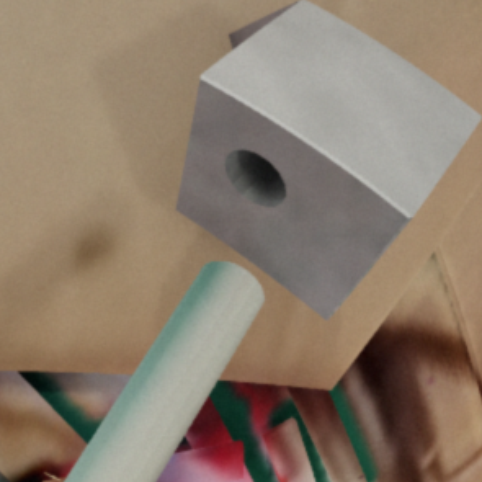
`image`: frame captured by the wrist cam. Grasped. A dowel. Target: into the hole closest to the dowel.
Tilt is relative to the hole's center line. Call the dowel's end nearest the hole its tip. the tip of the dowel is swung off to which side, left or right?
left
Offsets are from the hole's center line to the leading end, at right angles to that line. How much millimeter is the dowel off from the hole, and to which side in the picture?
8.4 mm to the right
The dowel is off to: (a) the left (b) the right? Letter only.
b
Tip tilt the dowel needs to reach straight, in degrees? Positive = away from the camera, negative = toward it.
-2°
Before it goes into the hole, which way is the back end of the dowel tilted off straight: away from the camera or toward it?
The back end is tilted 2° toward the camera.
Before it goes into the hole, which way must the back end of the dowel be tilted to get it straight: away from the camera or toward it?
The back end must be tilted 2° away from the camera.
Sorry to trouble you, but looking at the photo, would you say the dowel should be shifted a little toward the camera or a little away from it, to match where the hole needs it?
toward
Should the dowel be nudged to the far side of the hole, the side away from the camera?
No
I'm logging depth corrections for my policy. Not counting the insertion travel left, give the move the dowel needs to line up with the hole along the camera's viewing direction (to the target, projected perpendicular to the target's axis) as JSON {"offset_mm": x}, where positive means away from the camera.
{"offset_mm": -3.5}
